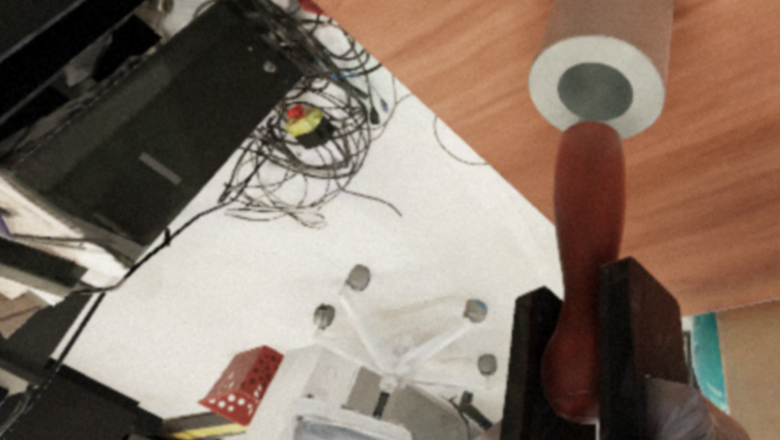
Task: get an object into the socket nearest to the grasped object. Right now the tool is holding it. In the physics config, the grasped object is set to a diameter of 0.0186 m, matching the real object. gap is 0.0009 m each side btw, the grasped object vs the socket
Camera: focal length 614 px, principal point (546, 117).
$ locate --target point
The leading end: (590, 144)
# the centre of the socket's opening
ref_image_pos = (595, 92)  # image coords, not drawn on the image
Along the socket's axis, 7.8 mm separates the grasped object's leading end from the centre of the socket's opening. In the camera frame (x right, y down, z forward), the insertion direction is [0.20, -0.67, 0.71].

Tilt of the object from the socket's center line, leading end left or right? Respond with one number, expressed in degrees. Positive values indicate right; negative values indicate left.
-8
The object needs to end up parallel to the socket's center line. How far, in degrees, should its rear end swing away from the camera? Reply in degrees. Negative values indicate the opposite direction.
+3
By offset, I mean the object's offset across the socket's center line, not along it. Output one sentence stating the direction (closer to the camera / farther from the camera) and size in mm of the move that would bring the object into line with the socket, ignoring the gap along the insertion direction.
Move it 11.5 mm closer to the camera.
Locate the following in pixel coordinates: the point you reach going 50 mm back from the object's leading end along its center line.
(588, 309)
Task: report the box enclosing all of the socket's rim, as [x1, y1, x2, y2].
[557, 62, 633, 120]
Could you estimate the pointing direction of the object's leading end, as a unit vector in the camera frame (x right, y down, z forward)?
[0.06, -0.66, 0.75]
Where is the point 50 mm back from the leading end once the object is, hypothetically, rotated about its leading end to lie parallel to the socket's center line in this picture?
(555, 310)
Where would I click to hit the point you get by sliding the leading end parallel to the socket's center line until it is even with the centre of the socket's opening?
(594, 124)
